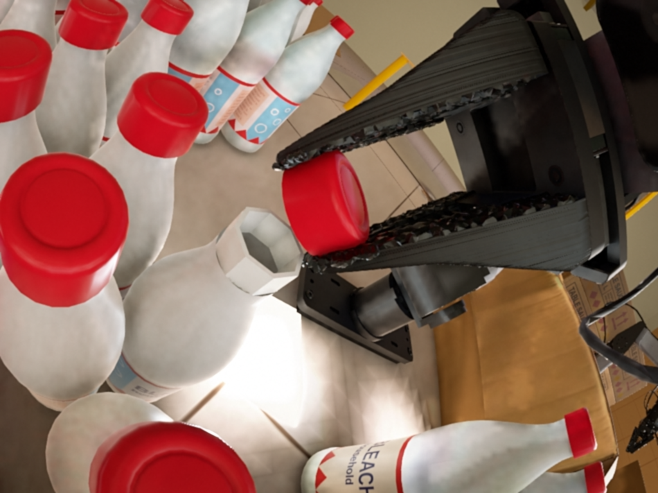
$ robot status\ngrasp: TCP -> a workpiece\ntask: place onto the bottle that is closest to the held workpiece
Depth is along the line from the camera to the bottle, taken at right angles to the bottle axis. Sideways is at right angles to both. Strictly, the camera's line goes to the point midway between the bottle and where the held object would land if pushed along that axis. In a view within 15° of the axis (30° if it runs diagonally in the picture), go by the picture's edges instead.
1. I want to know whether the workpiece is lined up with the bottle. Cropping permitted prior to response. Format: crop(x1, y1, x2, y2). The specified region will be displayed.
crop(180, 140, 400, 360)
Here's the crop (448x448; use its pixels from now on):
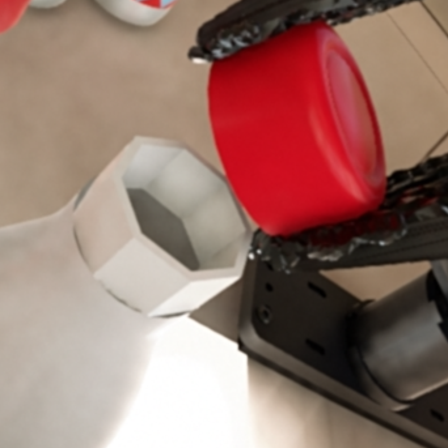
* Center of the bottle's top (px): [187, 205]
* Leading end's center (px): [262, 140]
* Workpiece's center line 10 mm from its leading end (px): [324, 120]
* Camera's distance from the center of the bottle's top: 8.5 cm
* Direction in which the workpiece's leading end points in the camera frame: [-0.90, 0.24, 0.36]
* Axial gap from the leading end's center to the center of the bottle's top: 8 mm
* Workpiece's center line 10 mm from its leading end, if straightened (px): [310, 100]
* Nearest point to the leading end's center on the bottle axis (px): [226, 172]
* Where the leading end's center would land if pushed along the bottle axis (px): [225, 172]
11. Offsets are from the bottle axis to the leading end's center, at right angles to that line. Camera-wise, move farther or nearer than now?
Nearer
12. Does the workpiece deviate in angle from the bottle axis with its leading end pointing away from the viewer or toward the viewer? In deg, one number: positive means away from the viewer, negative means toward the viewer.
-5
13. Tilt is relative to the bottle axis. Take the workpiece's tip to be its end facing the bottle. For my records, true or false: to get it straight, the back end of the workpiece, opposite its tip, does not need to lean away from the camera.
True
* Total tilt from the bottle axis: 21°
